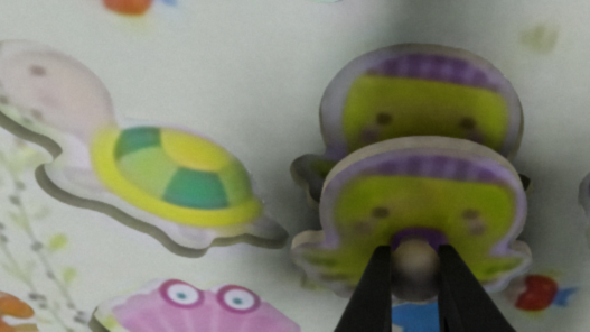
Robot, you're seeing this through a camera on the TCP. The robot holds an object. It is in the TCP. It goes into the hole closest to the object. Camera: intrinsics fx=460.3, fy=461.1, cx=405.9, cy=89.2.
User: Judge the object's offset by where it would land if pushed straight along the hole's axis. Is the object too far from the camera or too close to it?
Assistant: Too far from the camera, by 14 mm.

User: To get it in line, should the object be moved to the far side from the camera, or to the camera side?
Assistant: To the camera side, 14 mm.

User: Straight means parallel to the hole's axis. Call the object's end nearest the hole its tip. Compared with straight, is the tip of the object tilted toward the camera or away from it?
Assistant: The tip is tilted 6.9° toward the camera.

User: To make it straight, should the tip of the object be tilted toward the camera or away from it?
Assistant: The tip should be tilted 6.9° away from the camera.

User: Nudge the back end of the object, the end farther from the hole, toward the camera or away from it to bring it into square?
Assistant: Toward the camera
